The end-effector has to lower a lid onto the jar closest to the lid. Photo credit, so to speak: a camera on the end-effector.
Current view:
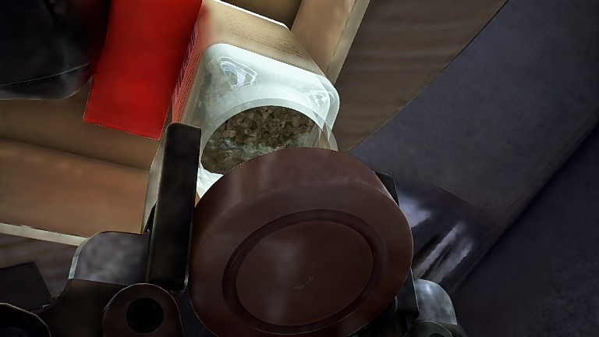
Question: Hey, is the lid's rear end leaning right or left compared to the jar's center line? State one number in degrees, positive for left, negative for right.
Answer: 0

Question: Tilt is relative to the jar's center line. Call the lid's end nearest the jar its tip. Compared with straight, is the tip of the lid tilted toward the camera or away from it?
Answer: The tip is tilted 4° toward the camera.

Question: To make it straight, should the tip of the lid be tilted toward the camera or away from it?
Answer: The tip should be tilted 4° away from the camera.
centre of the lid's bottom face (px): (292, 236)
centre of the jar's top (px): (267, 167)
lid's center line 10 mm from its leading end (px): (303, 268)
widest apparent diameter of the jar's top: 148 px
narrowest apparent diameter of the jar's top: 129 px
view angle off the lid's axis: 41°
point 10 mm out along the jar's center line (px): (273, 187)
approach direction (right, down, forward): [-0.21, -0.47, 0.86]
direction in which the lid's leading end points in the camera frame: [-0.23, -0.52, 0.82]
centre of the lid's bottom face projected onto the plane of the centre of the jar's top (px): (269, 169)
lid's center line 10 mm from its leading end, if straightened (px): (302, 266)
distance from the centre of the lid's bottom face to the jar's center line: 0.7 mm
